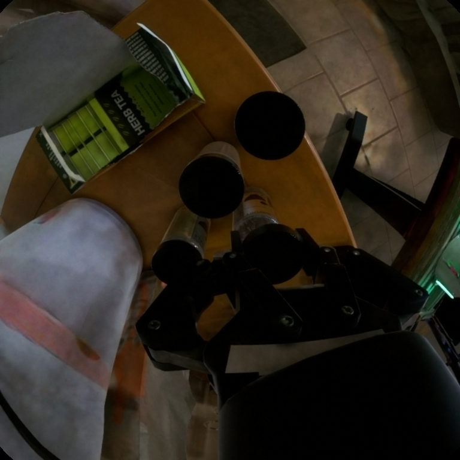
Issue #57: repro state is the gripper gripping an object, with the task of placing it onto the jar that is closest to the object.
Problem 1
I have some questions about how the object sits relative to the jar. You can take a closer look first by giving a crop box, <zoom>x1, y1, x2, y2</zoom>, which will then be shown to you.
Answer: <zoom>200, 140, 340, 280</zoom>
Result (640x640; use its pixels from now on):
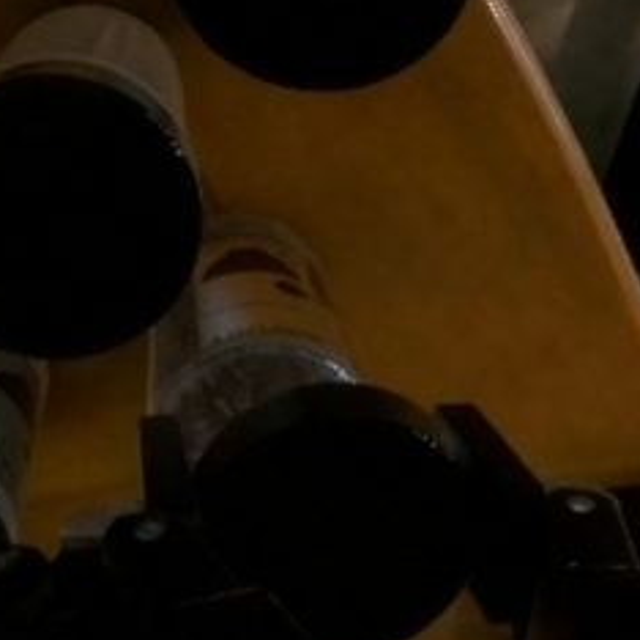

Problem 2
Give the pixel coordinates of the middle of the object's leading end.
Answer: [326, 510]

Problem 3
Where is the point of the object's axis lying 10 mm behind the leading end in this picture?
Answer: [335, 546]

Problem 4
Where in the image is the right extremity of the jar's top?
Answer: [381, 432]

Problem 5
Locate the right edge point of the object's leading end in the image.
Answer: [463, 479]

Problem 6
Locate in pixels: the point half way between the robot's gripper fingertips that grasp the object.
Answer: [306, 455]

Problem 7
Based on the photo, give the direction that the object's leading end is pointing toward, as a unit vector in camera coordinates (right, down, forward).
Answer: [0.03, -0.46, 0.89]

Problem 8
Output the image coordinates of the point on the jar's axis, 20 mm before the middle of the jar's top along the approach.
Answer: [276, 522]

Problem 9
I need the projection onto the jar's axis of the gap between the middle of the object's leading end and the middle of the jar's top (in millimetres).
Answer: 26.0 mm

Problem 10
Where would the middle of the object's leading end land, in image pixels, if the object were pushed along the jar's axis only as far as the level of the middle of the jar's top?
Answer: [305, 425]

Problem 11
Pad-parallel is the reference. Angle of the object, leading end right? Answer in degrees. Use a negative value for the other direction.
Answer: 3

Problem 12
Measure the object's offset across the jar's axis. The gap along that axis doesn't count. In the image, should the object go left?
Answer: Yes

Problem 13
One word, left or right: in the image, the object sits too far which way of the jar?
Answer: right

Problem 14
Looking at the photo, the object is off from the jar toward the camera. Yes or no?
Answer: Yes

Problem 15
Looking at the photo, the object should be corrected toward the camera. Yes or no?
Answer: No

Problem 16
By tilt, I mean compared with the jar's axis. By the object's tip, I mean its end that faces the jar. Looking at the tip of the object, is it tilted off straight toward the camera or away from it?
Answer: Away

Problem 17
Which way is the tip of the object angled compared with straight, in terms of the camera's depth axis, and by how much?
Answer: Away from the camera, 3°

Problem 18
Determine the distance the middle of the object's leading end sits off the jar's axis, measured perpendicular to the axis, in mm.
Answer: 9.7 mm
